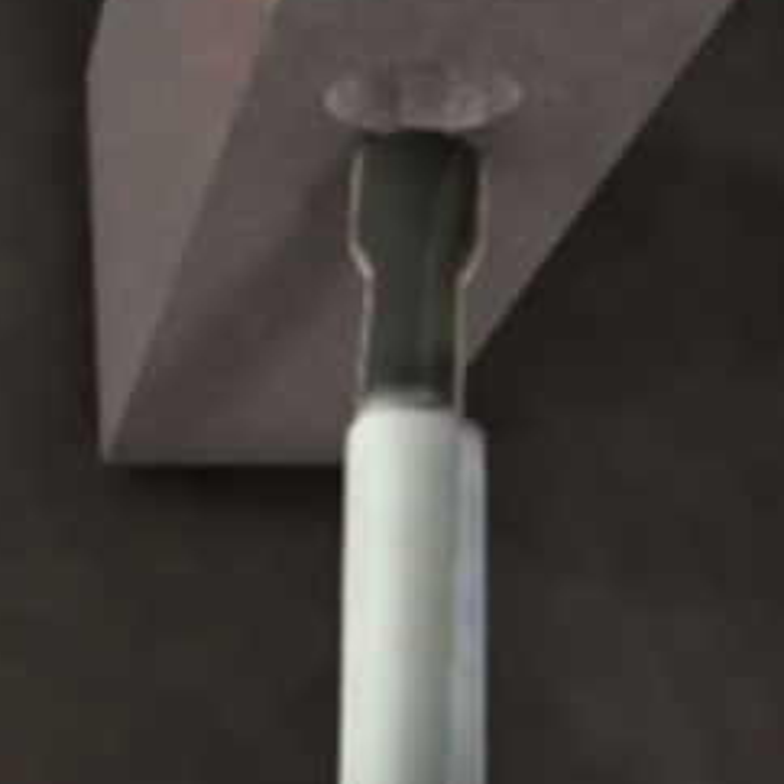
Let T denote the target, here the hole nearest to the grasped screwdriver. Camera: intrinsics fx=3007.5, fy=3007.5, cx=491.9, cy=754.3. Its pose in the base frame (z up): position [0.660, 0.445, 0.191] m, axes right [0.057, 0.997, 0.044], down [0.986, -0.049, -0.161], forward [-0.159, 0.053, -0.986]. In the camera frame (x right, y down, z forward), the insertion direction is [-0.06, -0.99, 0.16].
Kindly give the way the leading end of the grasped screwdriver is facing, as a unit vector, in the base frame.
[-0.98, 0.06, -0.20]
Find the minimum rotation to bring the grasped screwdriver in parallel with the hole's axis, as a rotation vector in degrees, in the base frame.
[0, 12, 4]
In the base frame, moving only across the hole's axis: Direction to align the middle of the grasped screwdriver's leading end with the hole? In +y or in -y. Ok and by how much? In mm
+y, 0.1 mm
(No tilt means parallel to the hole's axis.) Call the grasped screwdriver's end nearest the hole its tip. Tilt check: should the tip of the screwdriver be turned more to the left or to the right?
left
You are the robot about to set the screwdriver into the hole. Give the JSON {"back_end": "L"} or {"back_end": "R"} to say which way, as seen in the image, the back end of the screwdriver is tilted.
{"back_end": "L"}
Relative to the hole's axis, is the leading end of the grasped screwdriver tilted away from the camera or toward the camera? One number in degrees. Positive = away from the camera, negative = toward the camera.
12
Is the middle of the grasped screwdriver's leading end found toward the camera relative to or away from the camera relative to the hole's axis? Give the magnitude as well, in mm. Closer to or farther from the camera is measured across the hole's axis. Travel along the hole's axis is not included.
Away, 4.4 mm
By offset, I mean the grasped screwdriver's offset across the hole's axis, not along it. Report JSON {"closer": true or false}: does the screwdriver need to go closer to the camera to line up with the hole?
{"closer": true}
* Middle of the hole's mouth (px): (423, 98)
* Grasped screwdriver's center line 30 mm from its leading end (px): (414, 767)
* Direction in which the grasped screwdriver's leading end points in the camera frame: [0.00, -0.93, 0.36]
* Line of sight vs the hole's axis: 69°
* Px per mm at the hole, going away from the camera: 8.5
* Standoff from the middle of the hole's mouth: 1.0 mm
